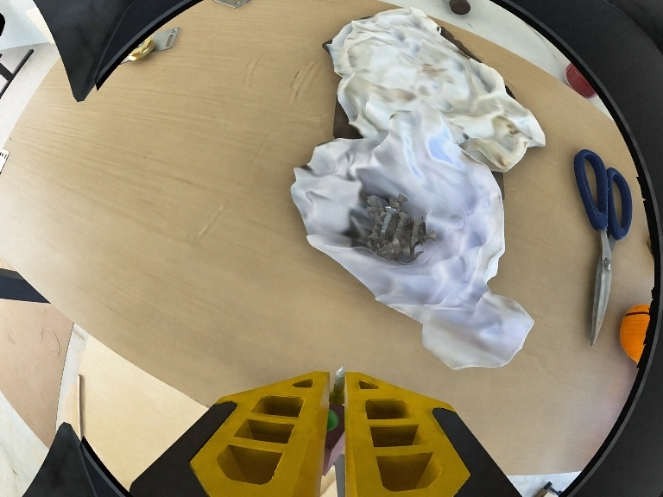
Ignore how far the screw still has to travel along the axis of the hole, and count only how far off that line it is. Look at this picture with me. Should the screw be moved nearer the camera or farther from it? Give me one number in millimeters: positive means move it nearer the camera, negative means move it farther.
-3.0 mm

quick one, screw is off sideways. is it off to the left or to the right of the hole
to the right

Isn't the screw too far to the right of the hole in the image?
Yes

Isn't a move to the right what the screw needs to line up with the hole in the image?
No
